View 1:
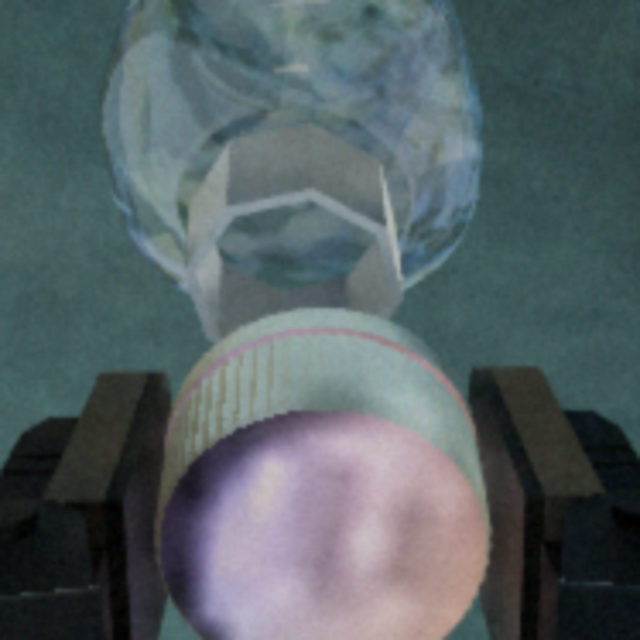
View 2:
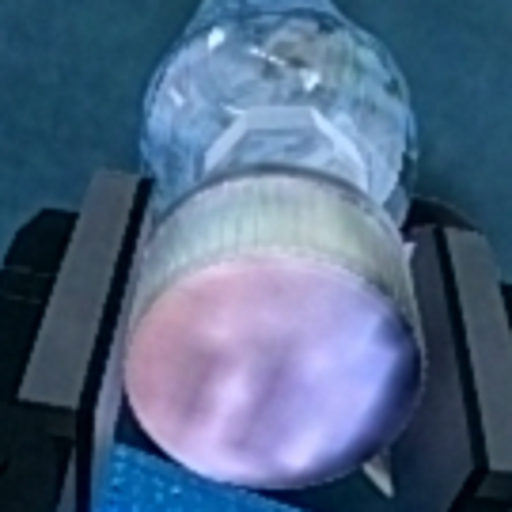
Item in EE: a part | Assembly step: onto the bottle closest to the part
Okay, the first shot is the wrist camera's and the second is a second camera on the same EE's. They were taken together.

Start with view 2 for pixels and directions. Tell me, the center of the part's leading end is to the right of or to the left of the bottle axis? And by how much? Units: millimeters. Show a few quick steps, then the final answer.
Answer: Leading end at (274, 282), bottle at (285, 208)
Gap along the axis ≈ 30.8 mm
Pushed straight on, it lands at (269, 204)
Its miss has a component of 16.0 px to the left
Scale that way ≈ 6.55 px/mm
Offset = 16.0 / 6.55 = 2.4 mm
Answer: left, 2.4 mm
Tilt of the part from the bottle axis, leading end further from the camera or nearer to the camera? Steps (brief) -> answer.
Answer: Leading end at (274, 282)
20 mm back along its center line: (274, 386)
If it were straight, that would be at (278, 358)
The difference has a component of 28.4 px further from the camera
At about 8.72 px/mm, that's 28.4 / 8.72 = 3.3 mm
Its back end leans asin(3.3 / 20) = 9° that way, so its leading end points nearer to the camera
Answer: nearer
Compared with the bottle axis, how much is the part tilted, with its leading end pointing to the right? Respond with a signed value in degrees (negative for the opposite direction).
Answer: 2
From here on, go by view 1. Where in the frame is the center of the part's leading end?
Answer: (321, 447)
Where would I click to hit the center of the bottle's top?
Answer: (294, 285)
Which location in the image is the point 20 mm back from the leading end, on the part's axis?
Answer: (323, 554)
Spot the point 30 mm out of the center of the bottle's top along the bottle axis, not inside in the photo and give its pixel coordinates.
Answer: (296, 441)
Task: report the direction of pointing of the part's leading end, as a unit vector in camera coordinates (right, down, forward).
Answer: [-0.01, -0.46, 0.89]
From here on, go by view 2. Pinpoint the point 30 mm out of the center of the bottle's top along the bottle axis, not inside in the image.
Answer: (294, 283)
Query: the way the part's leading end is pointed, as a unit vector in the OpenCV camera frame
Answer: [0.07, -0.57, 0.82]
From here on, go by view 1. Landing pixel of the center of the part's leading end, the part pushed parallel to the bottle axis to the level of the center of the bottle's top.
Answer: (315, 285)
